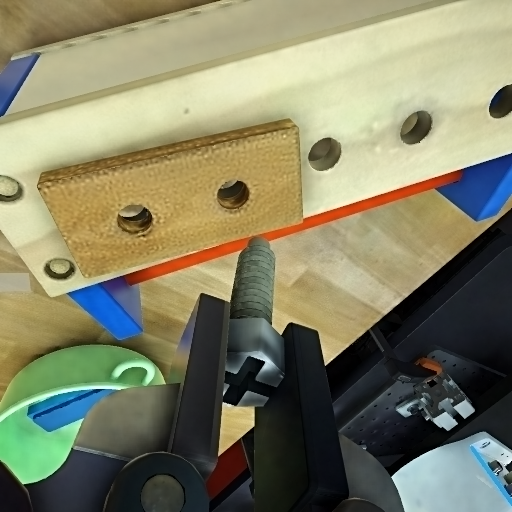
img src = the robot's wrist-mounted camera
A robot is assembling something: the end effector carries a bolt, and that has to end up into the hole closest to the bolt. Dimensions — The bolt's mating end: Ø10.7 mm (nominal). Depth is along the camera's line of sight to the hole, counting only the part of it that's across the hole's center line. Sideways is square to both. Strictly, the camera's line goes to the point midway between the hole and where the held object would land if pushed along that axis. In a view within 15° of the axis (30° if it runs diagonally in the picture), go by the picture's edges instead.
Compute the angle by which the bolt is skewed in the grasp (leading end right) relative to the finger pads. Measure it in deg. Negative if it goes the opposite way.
2
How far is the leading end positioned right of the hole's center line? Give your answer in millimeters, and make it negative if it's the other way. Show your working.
Leading end at (258, 245), hole at (233, 195)
Gap along the axis ≈ 33.0 mm
Pushed straight in, it lands at (234, 194)
Its miss has a component of 1.3 px right
Scale that way ≈ 2.7 px/mm
Offset = 1.3 / 2.7 = 0.5 mm
Answer: 0.5
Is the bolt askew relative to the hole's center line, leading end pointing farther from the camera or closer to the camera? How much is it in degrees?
10 deg farther
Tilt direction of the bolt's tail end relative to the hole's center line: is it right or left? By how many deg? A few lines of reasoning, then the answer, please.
Leading end at (258, 245)
50 mm back along its center line: (242, 377)
If it were straight, that would be at (321, 378)
The difference has a component of 69.9 px left
At about 4.69 px/mm, that's 69.9 / 4.69 = 14.9 mm
Its tail end leans asin(14.9 / 50) = 17° that way, so its leading end points right
Answer: 17 deg left
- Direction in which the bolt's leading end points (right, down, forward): [0.07, -0.57, 0.82]
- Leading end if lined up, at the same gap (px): (257, 246)
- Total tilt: 20 deg
